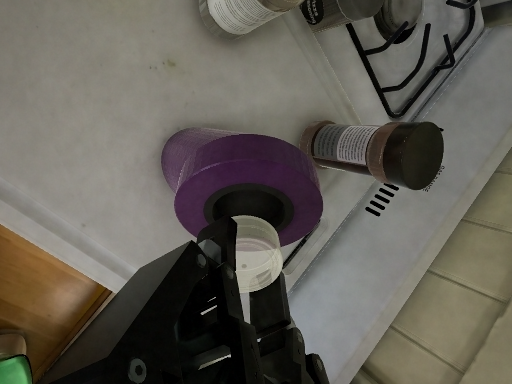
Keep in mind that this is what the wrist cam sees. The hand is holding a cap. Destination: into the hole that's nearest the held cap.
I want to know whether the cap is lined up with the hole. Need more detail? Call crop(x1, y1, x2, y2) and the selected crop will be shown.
crop(180, 170, 330, 320)
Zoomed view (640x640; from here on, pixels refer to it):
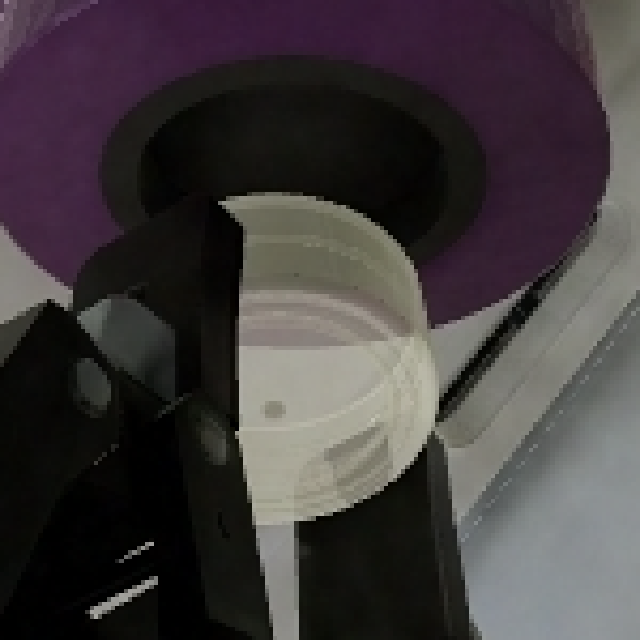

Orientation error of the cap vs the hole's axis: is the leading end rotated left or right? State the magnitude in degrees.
Left, 3°

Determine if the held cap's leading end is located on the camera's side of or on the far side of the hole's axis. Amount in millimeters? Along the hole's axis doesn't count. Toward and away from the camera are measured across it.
Far side, 0.8 mm

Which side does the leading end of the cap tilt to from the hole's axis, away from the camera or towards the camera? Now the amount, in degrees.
Away, 17°

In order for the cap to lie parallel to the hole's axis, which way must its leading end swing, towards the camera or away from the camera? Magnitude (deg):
Towards, 17°
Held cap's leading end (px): (268, 319)
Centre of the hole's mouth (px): (294, 188)
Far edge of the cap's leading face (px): (269, 431)
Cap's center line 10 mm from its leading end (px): (271, 369)
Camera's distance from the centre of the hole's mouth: 20.2 cm
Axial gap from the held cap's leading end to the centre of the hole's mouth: 22.7 mm
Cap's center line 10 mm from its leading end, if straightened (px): (266, 382)
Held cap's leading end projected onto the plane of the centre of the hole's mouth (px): (271, 191)
